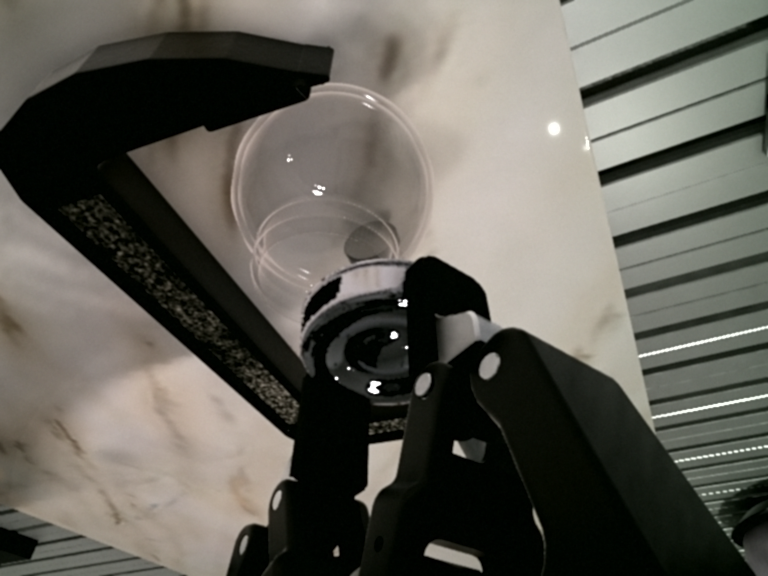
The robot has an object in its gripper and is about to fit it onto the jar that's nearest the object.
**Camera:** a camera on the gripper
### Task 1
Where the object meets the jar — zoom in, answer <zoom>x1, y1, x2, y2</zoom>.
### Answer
<zoom>250, 70, 670, 490</zoom>
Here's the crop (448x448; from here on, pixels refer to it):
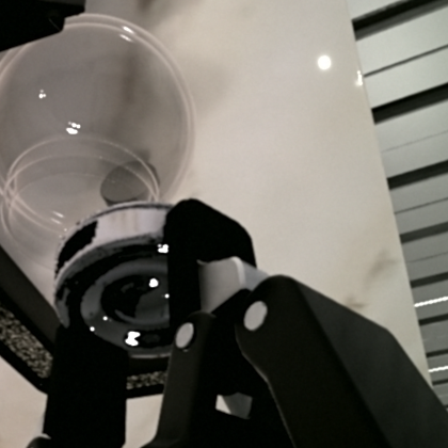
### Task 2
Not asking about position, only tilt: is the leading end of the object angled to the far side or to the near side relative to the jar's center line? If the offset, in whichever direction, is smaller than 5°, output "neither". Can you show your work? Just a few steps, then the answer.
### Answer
If it were straight, the object would be seen about 51° from end-on
It's seen about 48° from end-on
Its back end leans 51 - 48 = 3° to the near side, so its leading end points to the far side
So: neither
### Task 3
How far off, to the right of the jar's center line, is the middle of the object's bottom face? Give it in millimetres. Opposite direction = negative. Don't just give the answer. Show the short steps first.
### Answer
Leading end at (145, 268), jar at (79, 227)
Gap along the axis ≈ 14.6 mm
Pushed straight on, it lands at (146, 231)
Its miss has a component of 66.7 px right
Scale that way ≈ 3.27 px/mm
Offset = 66.7 / 3.27 = 20.4 mm
So: 20.4
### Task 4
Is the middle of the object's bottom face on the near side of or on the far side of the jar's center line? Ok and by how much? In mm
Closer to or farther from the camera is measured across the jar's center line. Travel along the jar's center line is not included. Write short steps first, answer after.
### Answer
Leading end at (145, 268), jar at (79, 227)
Gap along the axis ≈ 14.6 mm
Pushed straight on, it lands at (146, 231)
Its miss has a component of 0.1 px to the far side
Scale that way ≈ 2.22 px/mm
Offset = 0.1 / 2.22 = 0.0 mm
So: 0.0 mm
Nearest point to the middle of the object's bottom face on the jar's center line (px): (75, 264)
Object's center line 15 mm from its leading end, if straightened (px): (145, 311)
